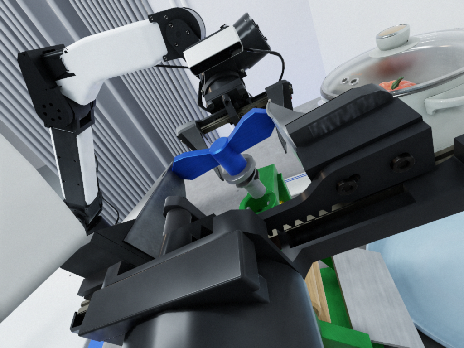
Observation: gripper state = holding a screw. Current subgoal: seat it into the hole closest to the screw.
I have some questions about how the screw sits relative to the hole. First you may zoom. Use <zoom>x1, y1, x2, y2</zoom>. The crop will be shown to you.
<zoom>200, 140, 300, 240</zoom>
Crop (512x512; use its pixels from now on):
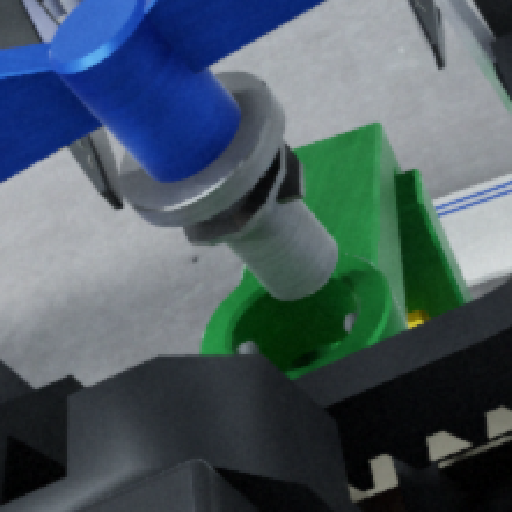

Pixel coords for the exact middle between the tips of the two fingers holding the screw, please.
x=110, y=3

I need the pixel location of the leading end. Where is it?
x=306, y=272

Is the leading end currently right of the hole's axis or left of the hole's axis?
right

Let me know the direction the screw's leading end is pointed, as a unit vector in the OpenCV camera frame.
[0.56, 0.62, 0.55]

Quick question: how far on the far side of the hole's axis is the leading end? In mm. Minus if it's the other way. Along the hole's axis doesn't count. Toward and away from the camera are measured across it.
1.3

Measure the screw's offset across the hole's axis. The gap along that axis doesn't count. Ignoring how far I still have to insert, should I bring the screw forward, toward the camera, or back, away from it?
I should bring it forward.

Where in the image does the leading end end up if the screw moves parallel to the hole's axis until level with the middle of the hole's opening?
x=320, y=299

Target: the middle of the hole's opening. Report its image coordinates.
x=291, y=319

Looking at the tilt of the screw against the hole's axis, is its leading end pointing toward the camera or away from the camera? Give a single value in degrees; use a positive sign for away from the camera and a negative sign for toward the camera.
5

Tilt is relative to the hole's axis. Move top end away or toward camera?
away

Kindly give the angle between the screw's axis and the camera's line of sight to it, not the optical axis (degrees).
49

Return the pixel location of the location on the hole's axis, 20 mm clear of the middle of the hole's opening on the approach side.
x=237, y=217

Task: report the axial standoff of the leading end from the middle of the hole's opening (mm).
5.5

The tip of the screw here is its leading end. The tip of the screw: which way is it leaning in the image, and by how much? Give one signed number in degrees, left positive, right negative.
-11°

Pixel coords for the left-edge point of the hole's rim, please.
x=229, y=351
